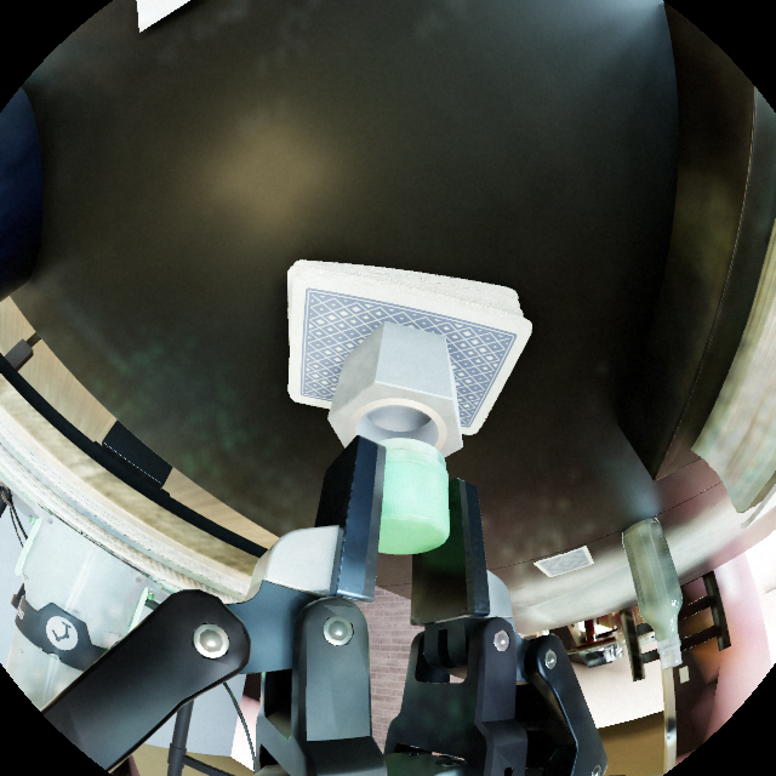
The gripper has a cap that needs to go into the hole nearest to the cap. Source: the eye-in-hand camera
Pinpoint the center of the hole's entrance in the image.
(397, 435)
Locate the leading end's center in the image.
(401, 465)
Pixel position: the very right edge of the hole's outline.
(438, 437)
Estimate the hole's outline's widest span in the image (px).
83 px
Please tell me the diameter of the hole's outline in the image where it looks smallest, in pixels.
55 px
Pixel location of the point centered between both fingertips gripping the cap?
(401, 477)
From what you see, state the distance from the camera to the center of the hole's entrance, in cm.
10.5 cm
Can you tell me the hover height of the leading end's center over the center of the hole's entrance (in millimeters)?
14 mm
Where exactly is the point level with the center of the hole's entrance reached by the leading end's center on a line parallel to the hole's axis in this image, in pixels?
(403, 428)
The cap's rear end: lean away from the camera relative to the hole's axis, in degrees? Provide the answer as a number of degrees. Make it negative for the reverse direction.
0
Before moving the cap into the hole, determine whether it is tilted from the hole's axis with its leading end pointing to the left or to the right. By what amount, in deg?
left, 1 deg
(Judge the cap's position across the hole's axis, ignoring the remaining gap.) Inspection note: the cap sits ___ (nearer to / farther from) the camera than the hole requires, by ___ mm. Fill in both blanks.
Nearer to, 3 mm
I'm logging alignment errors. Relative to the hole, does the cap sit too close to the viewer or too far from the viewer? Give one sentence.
It sits too close to the viewer.
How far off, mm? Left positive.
-2 mm
